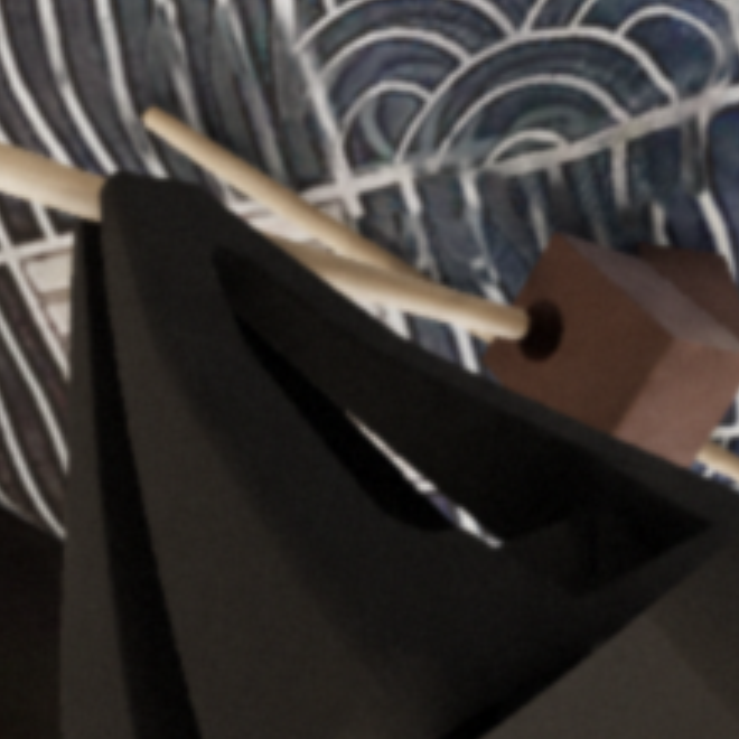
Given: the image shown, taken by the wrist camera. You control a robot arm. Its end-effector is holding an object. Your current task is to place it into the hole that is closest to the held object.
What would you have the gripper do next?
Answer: Swing the object's back end 7 deg away from the viewer, pivoting on its leading end. Move the object 3 mm toward the viewer. Then push it straight in.
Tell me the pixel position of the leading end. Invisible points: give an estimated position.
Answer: [518, 324]
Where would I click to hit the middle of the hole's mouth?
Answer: [540, 330]
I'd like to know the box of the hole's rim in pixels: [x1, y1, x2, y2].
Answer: [517, 299, 563, 362]
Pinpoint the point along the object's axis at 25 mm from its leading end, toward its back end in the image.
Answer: [414, 295]
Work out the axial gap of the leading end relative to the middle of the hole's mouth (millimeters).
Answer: 2 mm
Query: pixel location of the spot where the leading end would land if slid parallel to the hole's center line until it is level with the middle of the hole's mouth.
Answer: [529, 326]
